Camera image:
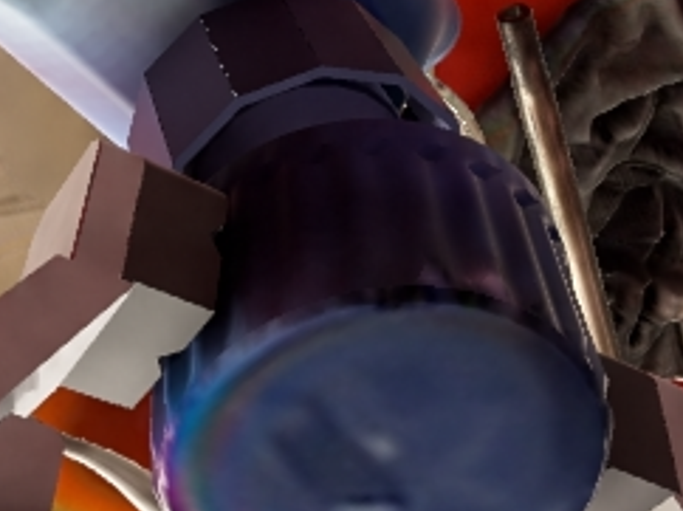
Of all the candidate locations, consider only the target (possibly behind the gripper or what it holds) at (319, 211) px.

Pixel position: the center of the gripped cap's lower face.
(360, 297)
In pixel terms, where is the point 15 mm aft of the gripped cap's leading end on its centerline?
(375, 390)
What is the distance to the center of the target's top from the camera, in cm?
16.1 cm
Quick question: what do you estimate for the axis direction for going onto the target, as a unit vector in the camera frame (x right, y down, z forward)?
[-0.31, -0.41, 0.86]
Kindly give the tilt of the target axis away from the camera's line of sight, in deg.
39
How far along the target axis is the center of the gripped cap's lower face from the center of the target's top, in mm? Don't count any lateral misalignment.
17.3 mm
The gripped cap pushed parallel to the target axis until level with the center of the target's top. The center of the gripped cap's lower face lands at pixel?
(319, 211)
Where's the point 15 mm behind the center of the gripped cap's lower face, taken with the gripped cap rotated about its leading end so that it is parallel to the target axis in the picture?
(403, 387)
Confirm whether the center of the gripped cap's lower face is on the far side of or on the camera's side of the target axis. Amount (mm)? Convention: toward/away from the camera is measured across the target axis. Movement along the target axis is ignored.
0.1 mm to the camera's side
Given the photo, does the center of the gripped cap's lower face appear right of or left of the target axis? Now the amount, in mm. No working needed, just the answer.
0.0 mm
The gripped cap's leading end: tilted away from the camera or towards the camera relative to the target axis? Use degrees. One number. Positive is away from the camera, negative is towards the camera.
4
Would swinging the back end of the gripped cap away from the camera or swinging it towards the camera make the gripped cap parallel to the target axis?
Away
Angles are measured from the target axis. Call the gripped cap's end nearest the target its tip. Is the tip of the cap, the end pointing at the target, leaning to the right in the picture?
Yes
